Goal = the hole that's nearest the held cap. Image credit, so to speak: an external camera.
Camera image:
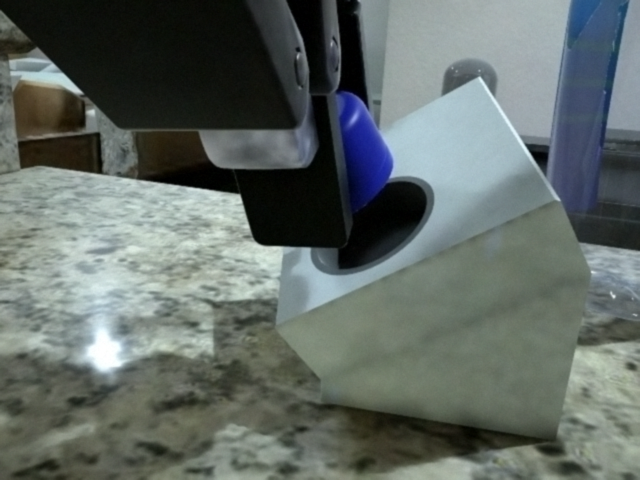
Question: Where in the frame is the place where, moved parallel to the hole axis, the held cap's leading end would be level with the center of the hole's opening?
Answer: (364, 228)
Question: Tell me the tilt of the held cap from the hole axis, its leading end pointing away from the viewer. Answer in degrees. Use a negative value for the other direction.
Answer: 3
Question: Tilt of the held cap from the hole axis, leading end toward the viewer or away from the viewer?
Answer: away
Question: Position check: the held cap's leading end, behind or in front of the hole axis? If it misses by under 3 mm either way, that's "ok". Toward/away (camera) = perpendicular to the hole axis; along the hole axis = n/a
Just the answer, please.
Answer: ok
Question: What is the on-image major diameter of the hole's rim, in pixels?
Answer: 125 px
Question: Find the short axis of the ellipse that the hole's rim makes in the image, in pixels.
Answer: 65 px
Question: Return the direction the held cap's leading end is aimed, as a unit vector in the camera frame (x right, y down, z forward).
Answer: [0.46, 0.70, 0.55]
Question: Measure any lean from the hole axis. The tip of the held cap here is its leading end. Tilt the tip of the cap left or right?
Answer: Right
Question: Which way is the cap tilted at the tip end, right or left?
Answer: Left
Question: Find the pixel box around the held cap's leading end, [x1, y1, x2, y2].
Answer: [280, 145, 394, 229]
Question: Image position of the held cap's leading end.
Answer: (335, 185)
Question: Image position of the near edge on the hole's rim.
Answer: (389, 252)
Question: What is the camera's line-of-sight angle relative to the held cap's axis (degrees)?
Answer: 61°
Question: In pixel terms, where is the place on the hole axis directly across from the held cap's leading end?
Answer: (340, 179)
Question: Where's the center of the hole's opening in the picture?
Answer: (369, 222)
